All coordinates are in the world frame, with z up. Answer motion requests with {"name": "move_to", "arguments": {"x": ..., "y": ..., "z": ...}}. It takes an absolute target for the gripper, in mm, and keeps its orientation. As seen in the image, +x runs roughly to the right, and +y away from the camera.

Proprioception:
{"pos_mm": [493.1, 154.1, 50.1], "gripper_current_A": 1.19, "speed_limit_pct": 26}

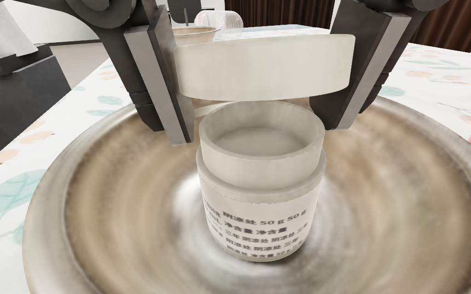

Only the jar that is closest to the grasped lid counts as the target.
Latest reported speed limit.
26%

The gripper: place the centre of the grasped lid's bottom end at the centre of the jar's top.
{"name": "move_to", "arguments": {"x": 493.0, "y": 152.3, "z": 37.2}}

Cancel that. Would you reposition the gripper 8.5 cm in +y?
{"name": "move_to", "arguments": {"x": 493.1, "y": 239.1, "z": 50.1}}
